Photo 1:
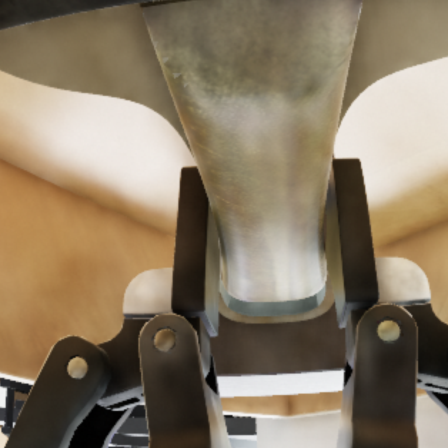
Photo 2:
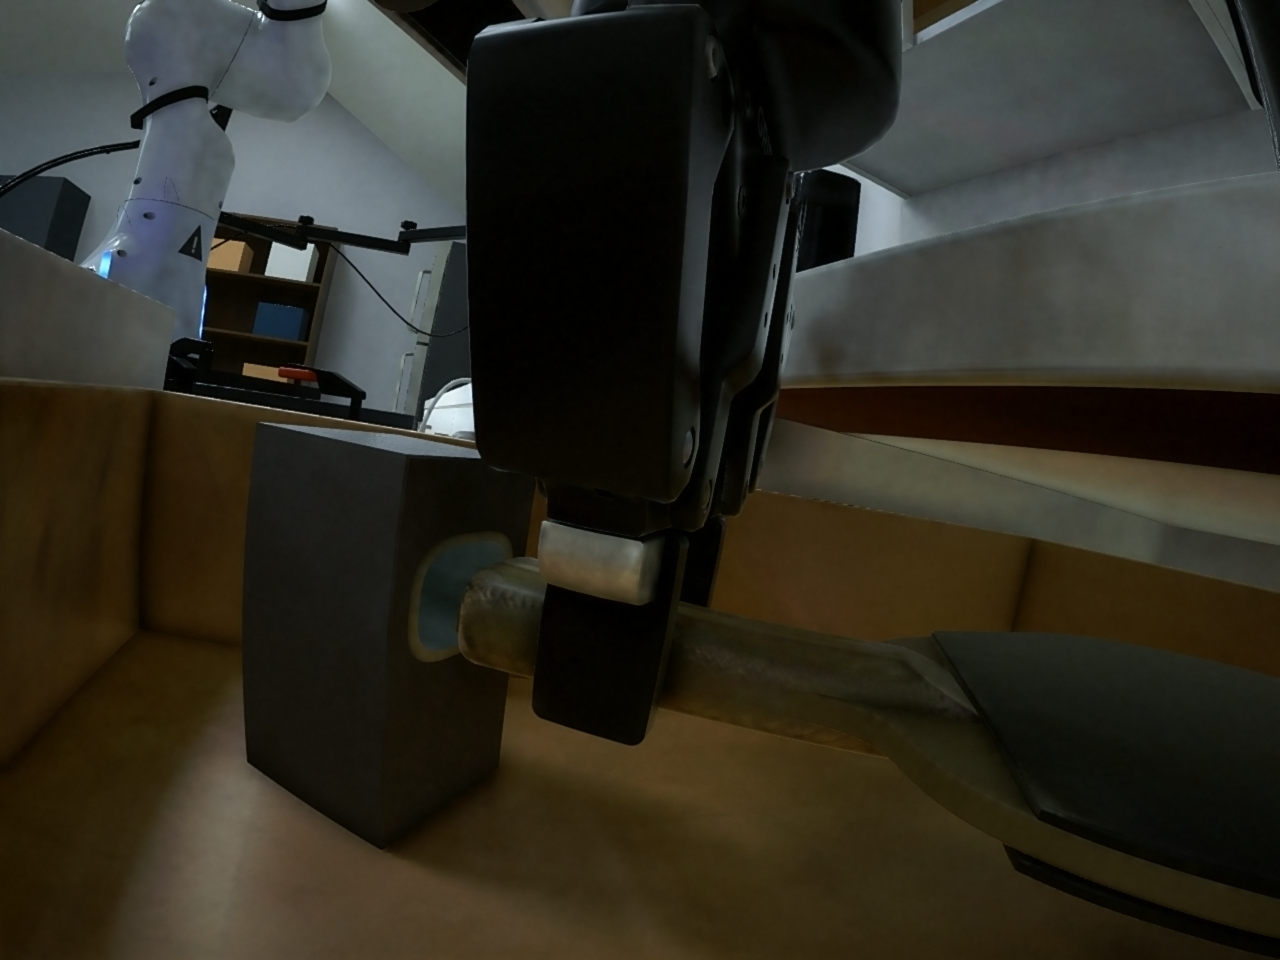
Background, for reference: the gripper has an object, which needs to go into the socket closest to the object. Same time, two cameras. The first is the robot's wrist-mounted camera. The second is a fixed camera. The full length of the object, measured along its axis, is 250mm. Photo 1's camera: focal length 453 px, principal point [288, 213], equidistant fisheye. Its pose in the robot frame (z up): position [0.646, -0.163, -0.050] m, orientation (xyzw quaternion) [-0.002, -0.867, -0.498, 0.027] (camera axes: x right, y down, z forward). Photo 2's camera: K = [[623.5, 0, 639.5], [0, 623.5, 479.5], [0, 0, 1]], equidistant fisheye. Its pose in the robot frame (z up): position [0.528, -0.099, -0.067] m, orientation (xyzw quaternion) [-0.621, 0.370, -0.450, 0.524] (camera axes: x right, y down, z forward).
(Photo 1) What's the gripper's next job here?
It's lined up and straight, so guide it straight in.
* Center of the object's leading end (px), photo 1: [272, 270]
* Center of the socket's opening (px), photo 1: [272, 280]
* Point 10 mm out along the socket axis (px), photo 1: [271, 268]
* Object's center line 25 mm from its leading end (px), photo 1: [270, 234]
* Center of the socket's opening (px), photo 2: [466, 594]
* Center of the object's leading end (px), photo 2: [495, 604]
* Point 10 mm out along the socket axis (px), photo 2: [503, 605]
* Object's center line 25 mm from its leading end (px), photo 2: [598, 633]
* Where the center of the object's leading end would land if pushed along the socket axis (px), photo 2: [466, 595]
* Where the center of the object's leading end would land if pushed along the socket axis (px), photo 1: [272, 280]
